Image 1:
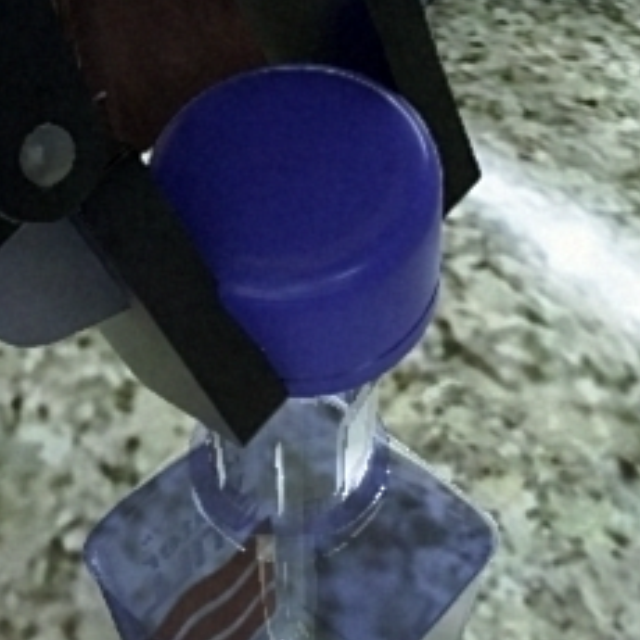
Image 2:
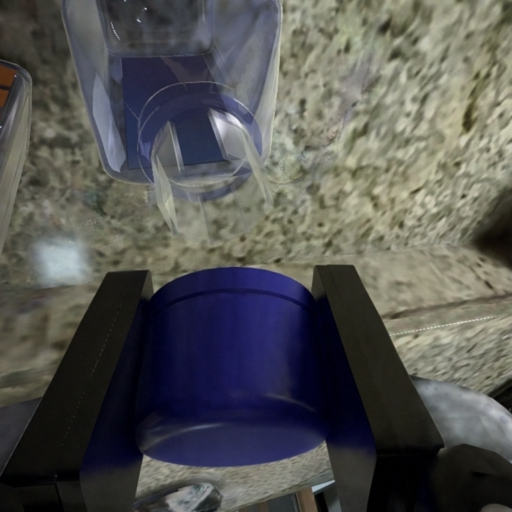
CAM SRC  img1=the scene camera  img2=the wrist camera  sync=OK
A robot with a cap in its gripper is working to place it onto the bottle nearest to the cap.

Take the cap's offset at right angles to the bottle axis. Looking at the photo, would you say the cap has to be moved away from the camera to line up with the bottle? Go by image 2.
No
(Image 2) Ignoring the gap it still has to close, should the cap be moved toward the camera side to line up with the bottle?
Yes
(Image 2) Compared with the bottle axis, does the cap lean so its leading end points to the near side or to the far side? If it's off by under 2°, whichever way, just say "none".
none
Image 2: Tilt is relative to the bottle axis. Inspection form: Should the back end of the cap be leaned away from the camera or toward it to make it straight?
The back end should be leaned 2° toward the camera.
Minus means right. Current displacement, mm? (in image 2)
3.3 mm
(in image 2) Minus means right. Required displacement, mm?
-3.3 mm
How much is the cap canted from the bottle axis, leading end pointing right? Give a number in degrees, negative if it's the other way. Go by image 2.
13
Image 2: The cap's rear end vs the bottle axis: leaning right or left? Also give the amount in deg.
left, 13°
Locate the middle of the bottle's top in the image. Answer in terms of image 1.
[287, 369]
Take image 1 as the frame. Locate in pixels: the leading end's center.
[307, 275]
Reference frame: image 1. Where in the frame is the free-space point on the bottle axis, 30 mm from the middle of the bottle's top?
[284, 218]
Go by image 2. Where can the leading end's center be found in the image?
[233, 317]
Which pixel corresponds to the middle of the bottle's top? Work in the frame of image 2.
[218, 204]
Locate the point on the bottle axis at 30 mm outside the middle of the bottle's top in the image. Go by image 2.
[252, 315]
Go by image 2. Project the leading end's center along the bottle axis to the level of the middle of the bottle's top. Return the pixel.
[209, 224]
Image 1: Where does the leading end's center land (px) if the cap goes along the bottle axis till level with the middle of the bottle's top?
[306, 402]
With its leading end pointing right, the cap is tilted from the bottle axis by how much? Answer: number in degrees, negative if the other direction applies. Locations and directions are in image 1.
6
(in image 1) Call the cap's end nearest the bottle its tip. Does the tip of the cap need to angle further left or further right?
Further left
